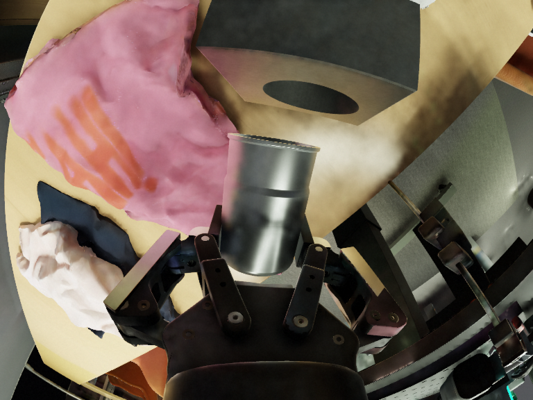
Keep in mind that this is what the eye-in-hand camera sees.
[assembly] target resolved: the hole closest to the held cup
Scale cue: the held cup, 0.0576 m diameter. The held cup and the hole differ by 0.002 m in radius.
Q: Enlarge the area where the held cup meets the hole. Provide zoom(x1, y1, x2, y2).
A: zoom(130, 0, 460, 330)
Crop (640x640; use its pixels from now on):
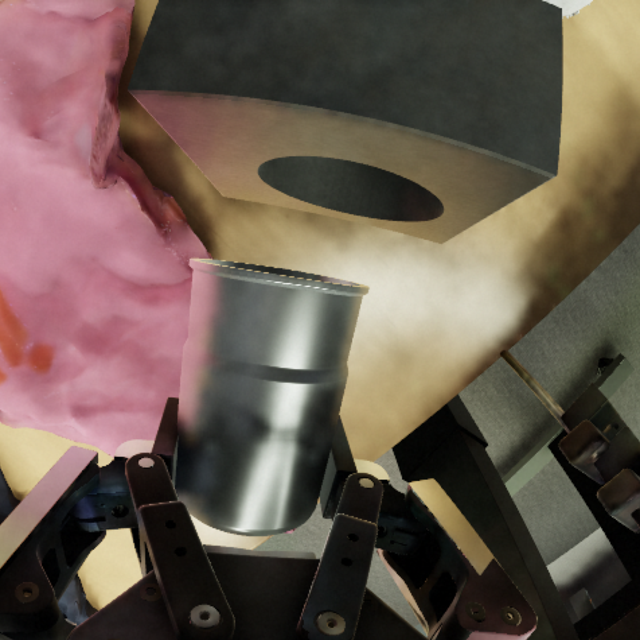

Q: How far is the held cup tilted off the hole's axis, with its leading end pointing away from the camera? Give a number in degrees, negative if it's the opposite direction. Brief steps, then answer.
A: Leading end at (279, 270)
50 mm back along its center line: (257, 417)
If it were straight, that would be at (247, 420)
The difference has a component of 4.4 px away from the camera
At about 0.74 px/mm, that's 4.4 / 0.74 = 5.9 mm
Its rear end leans asin(5.9 / 50) = 7° that way, so its leading end points towards the camera
Answer: -7

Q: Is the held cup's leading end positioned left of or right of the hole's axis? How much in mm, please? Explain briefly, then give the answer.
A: Leading end at (279, 270), hole at (350, 192)
Gap along the axis ≈ 30.7 mm
Pushed straight in, it lands at (299, 180)
Its miss has a component of 52.0 px left
Scale that way ≈ 3.1 px/mm
Offset = 52.0 / 3.1 = 16.8 mm
Answer: Left, 16.8 mm

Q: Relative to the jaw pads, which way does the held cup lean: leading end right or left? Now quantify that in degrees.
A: Right, 1°

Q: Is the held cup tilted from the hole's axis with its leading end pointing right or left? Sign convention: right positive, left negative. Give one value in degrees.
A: -3

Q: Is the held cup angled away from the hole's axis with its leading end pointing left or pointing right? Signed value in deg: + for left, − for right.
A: +3
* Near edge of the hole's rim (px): (363, 163)
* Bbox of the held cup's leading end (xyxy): [189, 258, 369, 287]
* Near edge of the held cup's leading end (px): (273, 274)
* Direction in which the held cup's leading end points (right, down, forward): [0.15, -0.95, -0.29]
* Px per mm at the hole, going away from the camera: 0.8
